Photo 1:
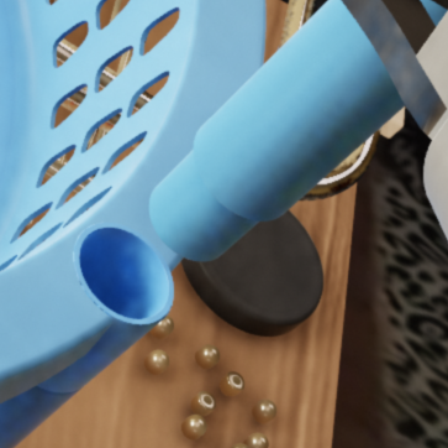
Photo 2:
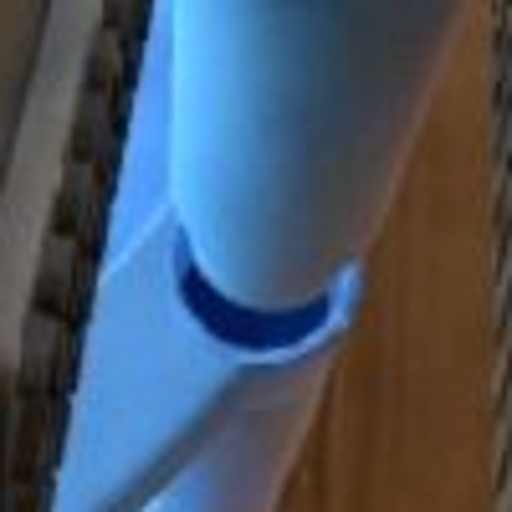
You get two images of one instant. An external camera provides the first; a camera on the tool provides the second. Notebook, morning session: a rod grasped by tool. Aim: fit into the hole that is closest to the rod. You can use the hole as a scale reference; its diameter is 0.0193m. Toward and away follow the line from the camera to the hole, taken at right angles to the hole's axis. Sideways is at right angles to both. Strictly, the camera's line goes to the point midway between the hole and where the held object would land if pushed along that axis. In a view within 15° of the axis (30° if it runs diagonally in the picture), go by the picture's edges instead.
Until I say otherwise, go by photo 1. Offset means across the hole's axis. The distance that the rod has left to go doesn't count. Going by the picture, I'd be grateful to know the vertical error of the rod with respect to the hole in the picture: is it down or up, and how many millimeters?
Down, 1.1 mm
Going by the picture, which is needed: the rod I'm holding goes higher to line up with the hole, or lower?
higher
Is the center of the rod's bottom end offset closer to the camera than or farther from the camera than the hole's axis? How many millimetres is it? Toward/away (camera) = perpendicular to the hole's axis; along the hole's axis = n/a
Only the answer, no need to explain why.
1.7 mm closer
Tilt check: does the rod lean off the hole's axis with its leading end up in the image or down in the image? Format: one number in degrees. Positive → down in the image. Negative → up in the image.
0
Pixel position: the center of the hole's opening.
(124, 273)
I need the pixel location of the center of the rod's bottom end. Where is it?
(187, 222)
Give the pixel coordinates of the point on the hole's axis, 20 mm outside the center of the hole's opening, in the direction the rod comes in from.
(181, 220)
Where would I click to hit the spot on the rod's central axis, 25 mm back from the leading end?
(263, 150)
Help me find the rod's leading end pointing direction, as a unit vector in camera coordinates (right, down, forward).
[-0.57, 0.46, 0.68]
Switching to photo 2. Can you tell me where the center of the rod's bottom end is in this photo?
(272, 226)
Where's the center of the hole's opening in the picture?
(262, 260)
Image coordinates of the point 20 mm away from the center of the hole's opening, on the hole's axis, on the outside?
(272, 213)
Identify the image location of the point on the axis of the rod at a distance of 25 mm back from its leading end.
(285, 155)
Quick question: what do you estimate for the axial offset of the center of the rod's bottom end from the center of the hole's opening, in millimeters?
22.3
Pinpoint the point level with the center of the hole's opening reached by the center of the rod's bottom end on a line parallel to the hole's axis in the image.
(261, 278)
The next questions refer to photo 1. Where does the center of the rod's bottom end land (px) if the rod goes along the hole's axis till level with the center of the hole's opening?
(123, 281)
